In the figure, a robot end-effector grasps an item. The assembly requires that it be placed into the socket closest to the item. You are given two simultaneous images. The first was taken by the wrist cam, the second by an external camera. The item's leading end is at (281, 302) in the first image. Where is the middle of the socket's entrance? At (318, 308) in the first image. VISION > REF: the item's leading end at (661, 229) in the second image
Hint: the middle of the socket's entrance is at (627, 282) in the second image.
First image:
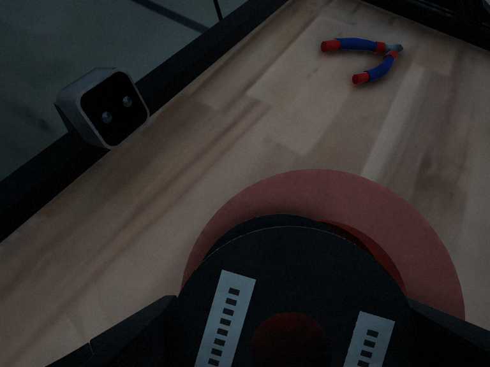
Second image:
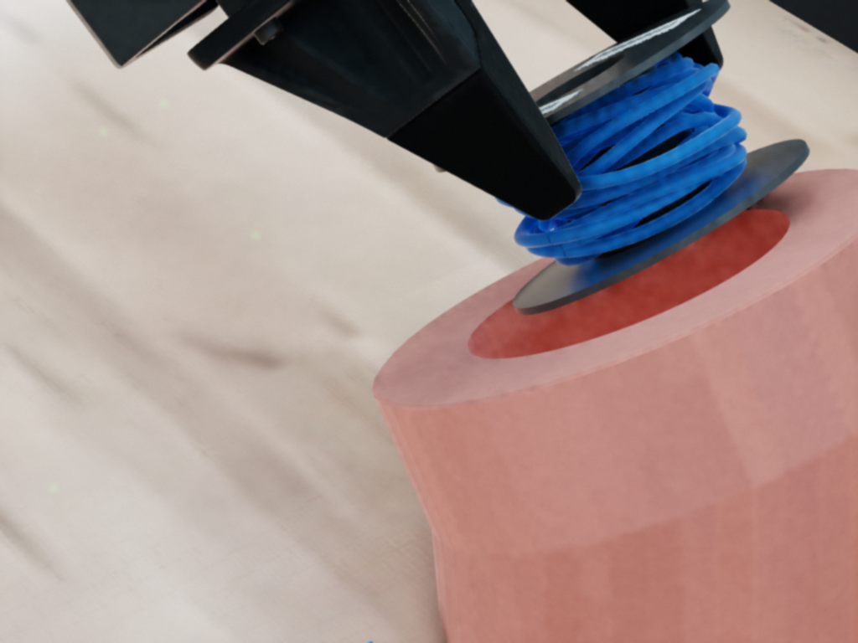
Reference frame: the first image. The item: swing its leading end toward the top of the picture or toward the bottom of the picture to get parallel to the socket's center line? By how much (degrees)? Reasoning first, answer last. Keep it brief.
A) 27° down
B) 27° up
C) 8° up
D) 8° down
Leading end at (281, 302)
30 mm back along its center line: (288, 340)
If it were straight, that would be at (287, 326)
The difference has a component of 14.7 px toward the bottom of the picture
At about 3.49 px/mm, that's 14.7 / 3.49 = 4.2 mm
Its back end leans asin(4.2 / 30) = 8° that way, so its leading end points toward the top of the picture
=> D
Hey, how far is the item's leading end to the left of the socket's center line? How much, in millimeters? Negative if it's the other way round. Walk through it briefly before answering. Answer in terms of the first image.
Leading end at (281, 302), socket at (318, 308)
Gap along the axis ≈ 5.1 mm
Pushed straight in, it lands at (280, 299)
Its miss has a component of 38.3 px to the left
Scale that way ≈ 2.44 px/mm
Offset = 38.3 / 2.44 = 15.7 mm
=> 15.7
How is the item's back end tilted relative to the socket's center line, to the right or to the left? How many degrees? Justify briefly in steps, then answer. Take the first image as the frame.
Leading end at (281, 302)
30 mm back along its center line: (288, 340)
If it were straight, that would be at (287, 326)
The difference has a component of 0.9 px to the right
At about 3.33 px/mm, that's 0.9 / 3.33 = 0.3 mm
Its back end leans asin(0.3 / 30) = 1° that way, so its leading end points to the left
=> 1° right
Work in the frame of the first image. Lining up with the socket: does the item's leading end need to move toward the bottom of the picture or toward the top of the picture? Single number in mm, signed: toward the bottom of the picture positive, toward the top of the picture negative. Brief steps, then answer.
Leading end at (281, 302), socket at (318, 308)
Gap along the axis ≈ 5.1 mm
Pushed straight in, it lands at (280, 299)
Its miss has a component of 8.1 px toward the top of the picture
Scale that way ≈ 2.53 px/mm
Offset = 8.1 / 2.53 = 3.2 mm
=> 3.2
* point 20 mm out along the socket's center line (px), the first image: (329, 323)
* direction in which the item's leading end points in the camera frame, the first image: [0.04, -0.01, 1.00]
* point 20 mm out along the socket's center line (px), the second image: (592, 195)
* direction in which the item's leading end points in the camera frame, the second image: [0.49, 0.86, 0.14]
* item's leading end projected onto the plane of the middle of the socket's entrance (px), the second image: (670, 251)
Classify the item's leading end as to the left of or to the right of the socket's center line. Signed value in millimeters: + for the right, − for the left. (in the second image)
10.9
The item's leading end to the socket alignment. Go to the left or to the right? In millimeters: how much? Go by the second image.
10.9 mm left
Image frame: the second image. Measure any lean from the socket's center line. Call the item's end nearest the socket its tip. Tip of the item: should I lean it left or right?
Left.
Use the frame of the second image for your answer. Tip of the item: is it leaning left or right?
Right.
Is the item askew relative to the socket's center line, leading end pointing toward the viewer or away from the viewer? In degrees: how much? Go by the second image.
4° toward
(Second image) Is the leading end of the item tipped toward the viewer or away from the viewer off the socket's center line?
toward
